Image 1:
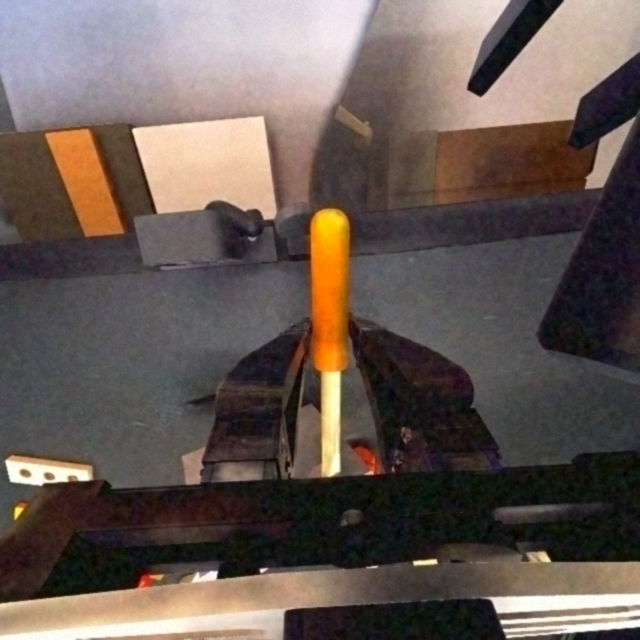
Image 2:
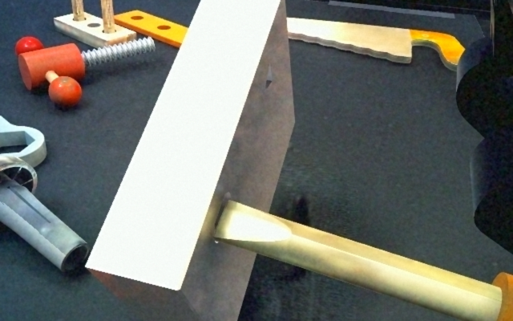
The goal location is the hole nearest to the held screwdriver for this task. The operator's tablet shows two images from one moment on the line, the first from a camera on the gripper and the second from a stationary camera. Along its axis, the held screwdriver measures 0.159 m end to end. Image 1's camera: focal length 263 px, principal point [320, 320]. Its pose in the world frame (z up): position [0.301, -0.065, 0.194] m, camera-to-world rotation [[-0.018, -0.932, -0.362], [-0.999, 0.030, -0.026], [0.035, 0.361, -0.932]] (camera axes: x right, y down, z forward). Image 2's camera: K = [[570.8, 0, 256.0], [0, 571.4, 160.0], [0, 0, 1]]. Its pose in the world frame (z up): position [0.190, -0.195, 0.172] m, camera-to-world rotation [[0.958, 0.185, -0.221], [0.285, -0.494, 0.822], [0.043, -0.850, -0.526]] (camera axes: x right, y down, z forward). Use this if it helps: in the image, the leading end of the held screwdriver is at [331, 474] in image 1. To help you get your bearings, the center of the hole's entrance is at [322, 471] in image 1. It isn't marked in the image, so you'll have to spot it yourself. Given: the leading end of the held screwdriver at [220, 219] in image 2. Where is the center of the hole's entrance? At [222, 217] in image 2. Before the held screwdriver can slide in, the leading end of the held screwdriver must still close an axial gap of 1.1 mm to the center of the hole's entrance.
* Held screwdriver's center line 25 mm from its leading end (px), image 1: [331, 441]
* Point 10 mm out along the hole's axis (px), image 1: [322, 460]
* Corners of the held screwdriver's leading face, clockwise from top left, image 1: [321, 476], [337, 468], [340, 472], [324, 480]
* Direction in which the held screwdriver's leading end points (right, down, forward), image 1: [0.01, 0.97, 0.25]
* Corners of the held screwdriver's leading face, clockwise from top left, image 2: [227, 198], [228, 203], [212, 241], [212, 236]
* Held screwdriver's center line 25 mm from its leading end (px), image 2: [305, 247]
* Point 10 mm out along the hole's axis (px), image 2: [255, 224]
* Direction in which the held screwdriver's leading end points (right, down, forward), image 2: [-0.94, -0.29, 0.17]
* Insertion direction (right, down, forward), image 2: [-0.96, -0.19, 0.22]
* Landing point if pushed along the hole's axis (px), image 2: [216, 218]
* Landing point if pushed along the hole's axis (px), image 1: [331, 475]
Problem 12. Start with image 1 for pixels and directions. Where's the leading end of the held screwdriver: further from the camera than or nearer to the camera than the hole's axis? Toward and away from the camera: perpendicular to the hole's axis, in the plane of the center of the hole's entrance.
Nearer
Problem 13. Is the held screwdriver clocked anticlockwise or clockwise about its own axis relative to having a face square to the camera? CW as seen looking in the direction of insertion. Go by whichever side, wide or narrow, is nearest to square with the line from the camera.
Anticlockwise
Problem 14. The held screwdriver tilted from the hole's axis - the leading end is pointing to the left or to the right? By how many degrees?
0°
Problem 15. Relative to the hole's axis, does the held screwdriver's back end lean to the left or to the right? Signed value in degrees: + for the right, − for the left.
0
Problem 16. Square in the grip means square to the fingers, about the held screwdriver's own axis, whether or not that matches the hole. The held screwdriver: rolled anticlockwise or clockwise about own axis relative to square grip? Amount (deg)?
28° anticlockwise
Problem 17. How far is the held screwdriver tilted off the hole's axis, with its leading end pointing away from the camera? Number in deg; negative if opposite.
-7
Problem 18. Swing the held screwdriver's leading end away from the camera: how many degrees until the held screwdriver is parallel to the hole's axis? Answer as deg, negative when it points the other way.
+7
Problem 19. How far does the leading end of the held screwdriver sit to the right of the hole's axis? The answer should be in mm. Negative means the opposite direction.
+5.3
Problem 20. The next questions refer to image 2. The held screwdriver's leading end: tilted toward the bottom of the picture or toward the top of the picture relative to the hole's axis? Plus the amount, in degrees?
5° up
